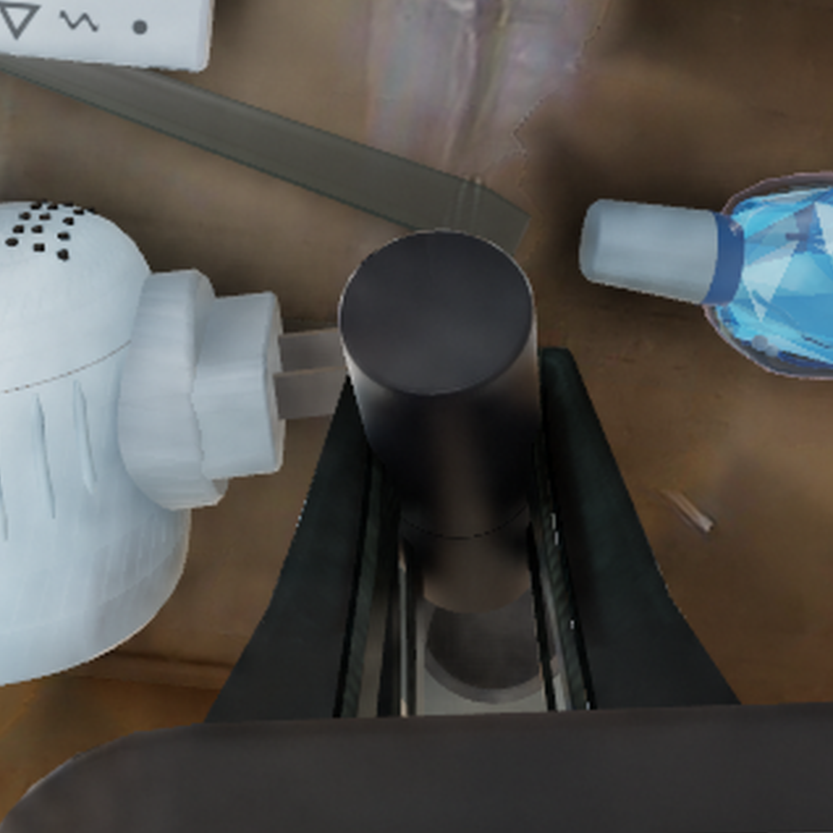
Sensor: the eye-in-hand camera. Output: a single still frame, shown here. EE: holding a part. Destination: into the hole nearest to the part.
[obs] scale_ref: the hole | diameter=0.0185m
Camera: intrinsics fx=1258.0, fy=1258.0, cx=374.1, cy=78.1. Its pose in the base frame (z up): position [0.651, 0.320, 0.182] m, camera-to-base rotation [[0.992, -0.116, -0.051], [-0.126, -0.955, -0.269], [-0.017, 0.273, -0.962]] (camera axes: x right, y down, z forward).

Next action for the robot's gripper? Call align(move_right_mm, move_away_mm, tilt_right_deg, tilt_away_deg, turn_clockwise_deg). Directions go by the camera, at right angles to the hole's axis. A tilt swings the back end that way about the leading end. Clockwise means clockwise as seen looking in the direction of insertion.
align(1.3, -1.9, 0, 1, 0)
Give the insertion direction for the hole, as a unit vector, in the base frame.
[0.00, -0.86, -0.51]
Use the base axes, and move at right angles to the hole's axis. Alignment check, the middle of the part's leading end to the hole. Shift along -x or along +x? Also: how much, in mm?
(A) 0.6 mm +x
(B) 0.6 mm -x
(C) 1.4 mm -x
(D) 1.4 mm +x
D
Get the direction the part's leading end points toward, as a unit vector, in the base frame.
[0.00, -0.86, -0.52]
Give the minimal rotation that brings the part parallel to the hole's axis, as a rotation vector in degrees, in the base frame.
[-1, 0, 0]
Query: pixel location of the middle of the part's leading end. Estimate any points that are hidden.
(471,540)
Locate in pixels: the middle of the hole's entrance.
(492,612)
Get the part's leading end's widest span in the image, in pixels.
149 px
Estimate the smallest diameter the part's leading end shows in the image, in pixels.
146 px
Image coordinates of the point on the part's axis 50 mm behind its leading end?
(435,311)
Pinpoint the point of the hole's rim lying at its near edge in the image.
(502,689)
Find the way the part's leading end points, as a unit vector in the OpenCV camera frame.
[0.12, 0.68, 0.73]
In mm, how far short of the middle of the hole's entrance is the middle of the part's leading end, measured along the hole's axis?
18.2 mm
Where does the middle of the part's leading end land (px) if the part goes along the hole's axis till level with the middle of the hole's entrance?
(480,599)
